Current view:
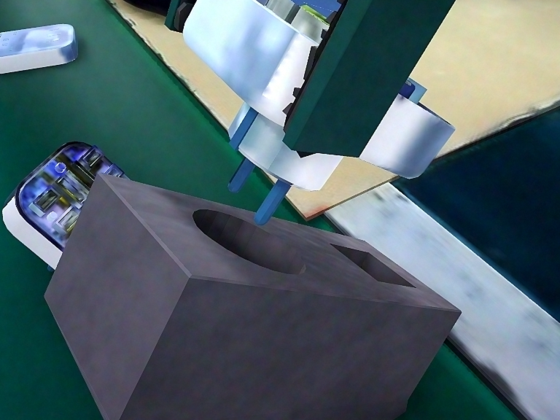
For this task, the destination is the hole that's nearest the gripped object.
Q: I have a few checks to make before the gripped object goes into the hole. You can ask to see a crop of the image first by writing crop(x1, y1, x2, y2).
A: crop(140, 90, 390, 340)
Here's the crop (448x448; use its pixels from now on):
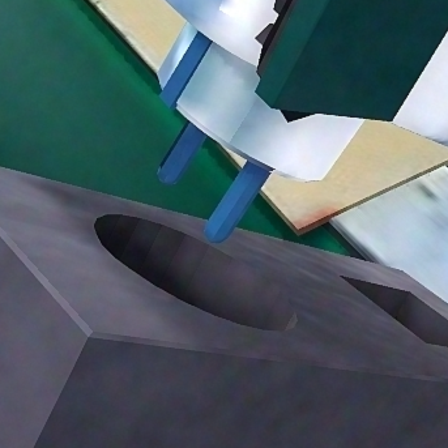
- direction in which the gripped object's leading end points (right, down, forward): [-0.53, 0.79, 0.31]
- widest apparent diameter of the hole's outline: 225 px
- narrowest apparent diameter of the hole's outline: 62 px
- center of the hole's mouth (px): [197, 269]
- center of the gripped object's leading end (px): [186, 210]
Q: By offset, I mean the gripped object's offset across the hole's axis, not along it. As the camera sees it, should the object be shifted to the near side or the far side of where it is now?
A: the near side
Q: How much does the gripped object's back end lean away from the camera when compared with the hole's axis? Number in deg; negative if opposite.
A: -6
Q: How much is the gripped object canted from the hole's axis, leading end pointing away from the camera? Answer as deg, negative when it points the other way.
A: 6
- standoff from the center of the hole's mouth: 0.6 cm
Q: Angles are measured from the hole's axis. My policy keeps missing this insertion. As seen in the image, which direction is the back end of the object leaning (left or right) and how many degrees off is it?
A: Right, 6 degrees
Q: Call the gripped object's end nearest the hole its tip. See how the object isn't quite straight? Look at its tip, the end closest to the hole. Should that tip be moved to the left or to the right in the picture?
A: Right
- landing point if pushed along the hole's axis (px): [173, 237]
